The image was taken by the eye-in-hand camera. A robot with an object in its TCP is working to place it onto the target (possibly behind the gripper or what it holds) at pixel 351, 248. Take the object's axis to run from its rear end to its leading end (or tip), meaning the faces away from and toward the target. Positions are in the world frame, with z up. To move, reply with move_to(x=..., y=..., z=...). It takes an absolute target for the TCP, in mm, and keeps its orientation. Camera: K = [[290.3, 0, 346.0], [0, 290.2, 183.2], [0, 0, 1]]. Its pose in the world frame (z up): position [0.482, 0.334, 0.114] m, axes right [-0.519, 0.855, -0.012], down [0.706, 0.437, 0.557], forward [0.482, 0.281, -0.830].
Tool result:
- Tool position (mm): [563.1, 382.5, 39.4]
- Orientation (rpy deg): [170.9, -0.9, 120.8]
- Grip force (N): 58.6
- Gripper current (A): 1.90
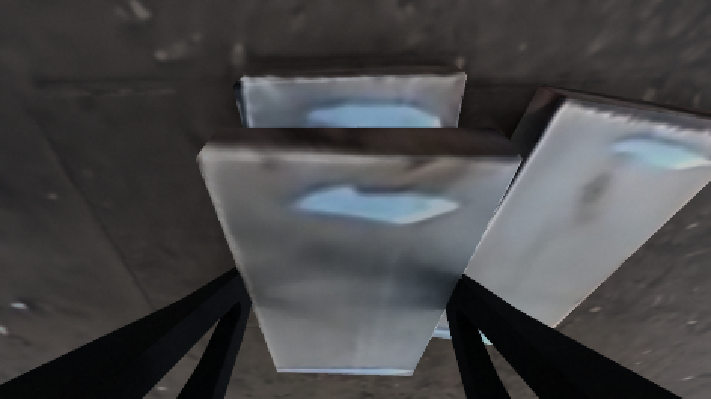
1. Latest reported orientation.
[170.9, -0.9, 120.8]
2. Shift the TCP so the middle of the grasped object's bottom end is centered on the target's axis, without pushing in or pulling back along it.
move_to(x=558.8, y=382.0, z=39.4)
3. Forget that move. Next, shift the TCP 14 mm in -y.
move_to(x=563.1, y=368.5, z=39.4)
